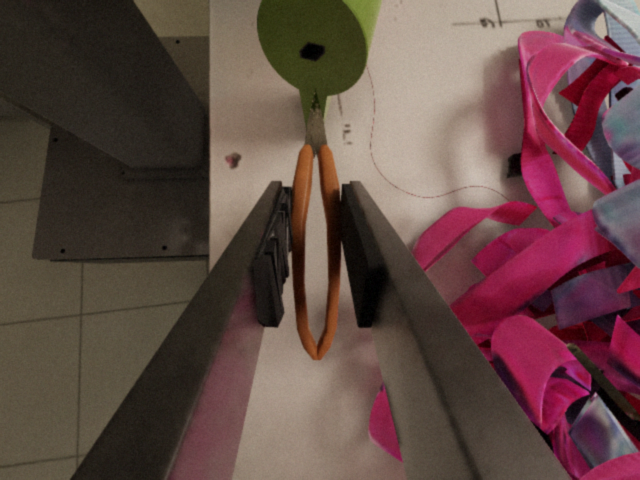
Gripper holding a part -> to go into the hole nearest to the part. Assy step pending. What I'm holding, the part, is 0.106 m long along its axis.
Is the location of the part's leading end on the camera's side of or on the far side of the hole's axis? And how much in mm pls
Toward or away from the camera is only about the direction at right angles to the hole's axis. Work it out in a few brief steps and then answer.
Leading end at [315, 89], hole at [312, 52]
Gap along the axis ≈ 10.8 mm
Pushed straight in, it lands at [321, 68]
Its miss has a component of 10.4 px away from the camera
Scale that way ≈ 2.11 px/mm
Offset = 10.4 / 2.11 = 4.9 mm
Final answer: Far side, 4.9 mm
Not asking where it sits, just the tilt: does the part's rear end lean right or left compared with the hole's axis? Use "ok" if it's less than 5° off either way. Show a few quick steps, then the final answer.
Leading end at [315, 89]
50 mm back along its center line: [316, 205]
If it were straight, that would be at [283, 201]
The difference has a component of 31.7 px right
At about 2.57 px/mm, that's 31.7 / 2.57 = 12.3 mm
Its rear end leans asin(12.3 / 50) = 14° that way, so its leading end points left
Final answer: Right
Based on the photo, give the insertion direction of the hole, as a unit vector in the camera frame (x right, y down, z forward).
[0.24, -0.96, 0.14]
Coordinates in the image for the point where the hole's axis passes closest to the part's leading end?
[305, 75]
